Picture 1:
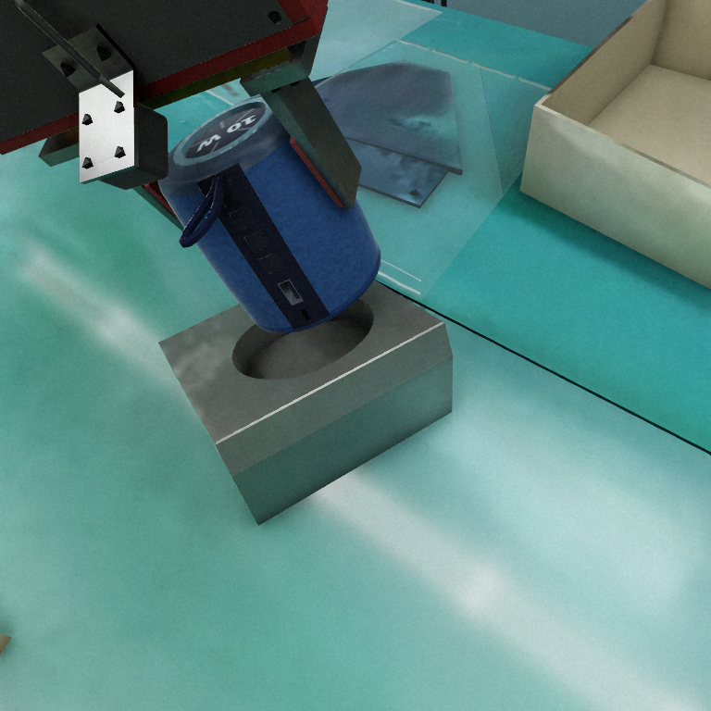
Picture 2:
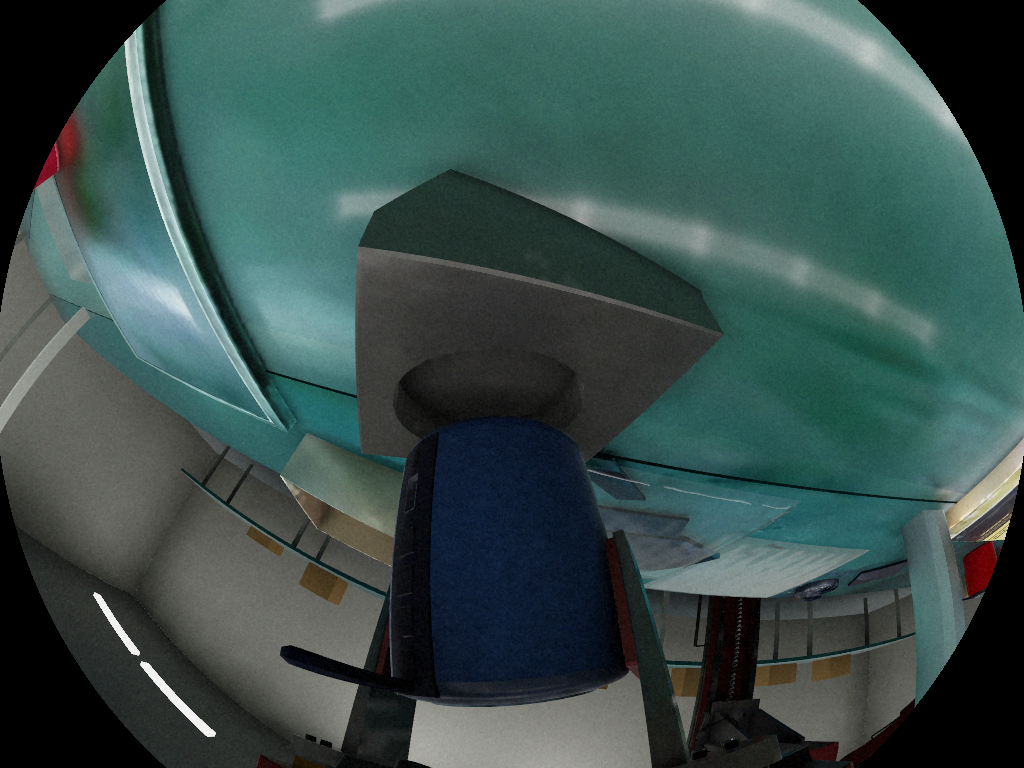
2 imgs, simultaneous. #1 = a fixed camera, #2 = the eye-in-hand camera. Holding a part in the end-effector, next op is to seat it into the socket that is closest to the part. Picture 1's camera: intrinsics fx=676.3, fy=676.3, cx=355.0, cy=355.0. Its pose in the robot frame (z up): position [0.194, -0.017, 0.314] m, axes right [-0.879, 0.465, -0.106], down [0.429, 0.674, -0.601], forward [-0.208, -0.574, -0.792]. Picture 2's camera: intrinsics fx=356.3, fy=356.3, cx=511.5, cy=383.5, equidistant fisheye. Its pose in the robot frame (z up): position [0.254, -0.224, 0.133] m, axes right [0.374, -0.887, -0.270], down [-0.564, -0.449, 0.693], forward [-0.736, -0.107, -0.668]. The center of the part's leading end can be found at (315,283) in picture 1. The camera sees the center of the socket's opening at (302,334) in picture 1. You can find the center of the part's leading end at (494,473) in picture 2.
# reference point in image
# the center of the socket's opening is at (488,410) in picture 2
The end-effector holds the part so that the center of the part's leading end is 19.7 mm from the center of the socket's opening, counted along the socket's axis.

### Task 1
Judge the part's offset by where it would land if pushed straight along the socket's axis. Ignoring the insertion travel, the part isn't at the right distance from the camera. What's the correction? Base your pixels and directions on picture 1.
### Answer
Bring it closer to the camera.
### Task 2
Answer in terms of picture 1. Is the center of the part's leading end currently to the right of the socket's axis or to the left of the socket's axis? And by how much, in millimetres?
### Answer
15 mm right
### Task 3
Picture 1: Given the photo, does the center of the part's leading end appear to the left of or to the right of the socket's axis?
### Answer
right
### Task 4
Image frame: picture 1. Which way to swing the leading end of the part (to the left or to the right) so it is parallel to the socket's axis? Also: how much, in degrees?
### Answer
10 degrees left
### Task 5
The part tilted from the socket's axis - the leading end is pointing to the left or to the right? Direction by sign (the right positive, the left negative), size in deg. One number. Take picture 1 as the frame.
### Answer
10
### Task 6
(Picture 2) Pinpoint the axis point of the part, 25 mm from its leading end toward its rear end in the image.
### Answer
(498,528)
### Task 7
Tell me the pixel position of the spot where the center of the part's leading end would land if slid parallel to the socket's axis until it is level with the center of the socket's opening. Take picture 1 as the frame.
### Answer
(327,315)
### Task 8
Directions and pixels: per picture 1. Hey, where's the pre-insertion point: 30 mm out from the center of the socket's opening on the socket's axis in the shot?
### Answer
(282,283)
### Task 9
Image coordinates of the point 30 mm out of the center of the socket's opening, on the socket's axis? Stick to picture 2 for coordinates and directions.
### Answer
(493,481)
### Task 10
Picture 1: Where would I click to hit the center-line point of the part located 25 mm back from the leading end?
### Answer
(292,245)
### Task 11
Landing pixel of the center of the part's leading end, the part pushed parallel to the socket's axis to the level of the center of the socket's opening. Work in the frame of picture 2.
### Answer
(491,432)
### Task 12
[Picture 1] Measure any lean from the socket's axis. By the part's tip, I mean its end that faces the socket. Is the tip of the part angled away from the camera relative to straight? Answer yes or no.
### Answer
yes
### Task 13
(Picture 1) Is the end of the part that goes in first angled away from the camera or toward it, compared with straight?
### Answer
away
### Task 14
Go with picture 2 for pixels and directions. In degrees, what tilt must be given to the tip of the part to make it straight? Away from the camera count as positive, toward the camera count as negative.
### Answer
-12°
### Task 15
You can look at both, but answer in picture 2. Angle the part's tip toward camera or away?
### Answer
toward
